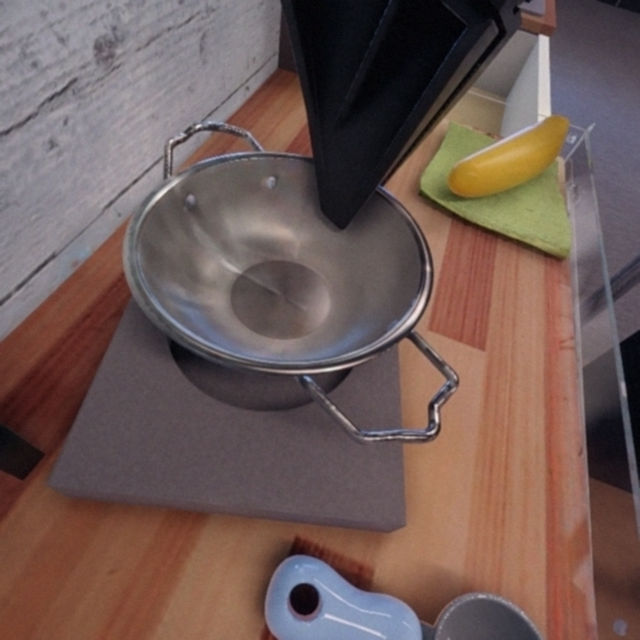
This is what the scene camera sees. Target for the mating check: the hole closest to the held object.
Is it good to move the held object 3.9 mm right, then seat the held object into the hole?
No. That move goes the wrong way. Shift the held object 3.9 mm left. Then push it straight in.
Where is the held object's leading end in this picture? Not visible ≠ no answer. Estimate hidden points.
[281, 298]
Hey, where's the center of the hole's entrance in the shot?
[268, 318]
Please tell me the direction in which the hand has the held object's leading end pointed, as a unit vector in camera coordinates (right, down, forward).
[-0.15, 0.58, 0.80]
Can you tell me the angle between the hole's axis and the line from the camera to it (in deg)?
35
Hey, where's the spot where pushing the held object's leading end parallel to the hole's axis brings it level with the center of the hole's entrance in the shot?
[278, 319]
